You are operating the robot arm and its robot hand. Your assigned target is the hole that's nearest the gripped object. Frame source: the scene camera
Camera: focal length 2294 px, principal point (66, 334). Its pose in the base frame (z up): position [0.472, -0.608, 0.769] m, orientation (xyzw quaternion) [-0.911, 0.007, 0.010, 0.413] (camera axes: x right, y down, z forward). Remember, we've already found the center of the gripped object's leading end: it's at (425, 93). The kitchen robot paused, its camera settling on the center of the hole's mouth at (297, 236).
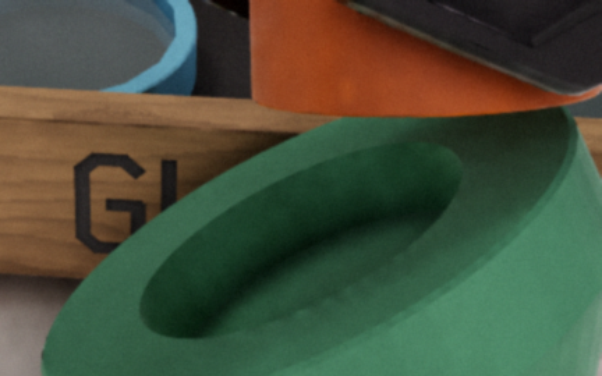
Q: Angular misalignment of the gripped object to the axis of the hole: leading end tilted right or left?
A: Left
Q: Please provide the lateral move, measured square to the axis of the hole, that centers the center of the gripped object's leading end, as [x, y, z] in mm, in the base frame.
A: [-16.7, -2.1, -7.9]
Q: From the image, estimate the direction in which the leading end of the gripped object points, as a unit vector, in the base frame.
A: [0.02, -0.47, -0.88]
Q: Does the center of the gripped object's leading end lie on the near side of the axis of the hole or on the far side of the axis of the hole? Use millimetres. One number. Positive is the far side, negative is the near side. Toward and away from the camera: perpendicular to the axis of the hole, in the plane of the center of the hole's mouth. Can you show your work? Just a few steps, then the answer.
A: Leading end at (425, 93), hole at (297, 236)
Gap along the axis ≈ 8.6 mm
Pushed straight in, it lands at (458, 162)
Its miss has a component of 4.1 px to the near side
Scale that way ≈ 3.37 px/mm
Offset = 4.1 / 3.37 = 1.2 mm
Final answer: -1.2
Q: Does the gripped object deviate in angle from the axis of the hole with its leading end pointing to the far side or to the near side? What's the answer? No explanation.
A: Near side
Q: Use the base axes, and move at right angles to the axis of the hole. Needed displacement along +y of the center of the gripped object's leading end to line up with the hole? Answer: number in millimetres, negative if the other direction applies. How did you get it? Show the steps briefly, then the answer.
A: Move right ≈ -18.6 mm, along [0.90, 0.17, 0.40]
Move to the far side ≈ 1.2 mm, along [-0.03, 0.94, -0.33]
y: -18.6 × 0.17 + 1.2 × 0.94 = -2.0 mm
Final answer: -2.0
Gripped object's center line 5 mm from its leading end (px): (425, 45)
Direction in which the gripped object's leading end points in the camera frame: [0.05, 0.97, 0.23]
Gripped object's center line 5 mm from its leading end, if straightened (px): (406, 52)
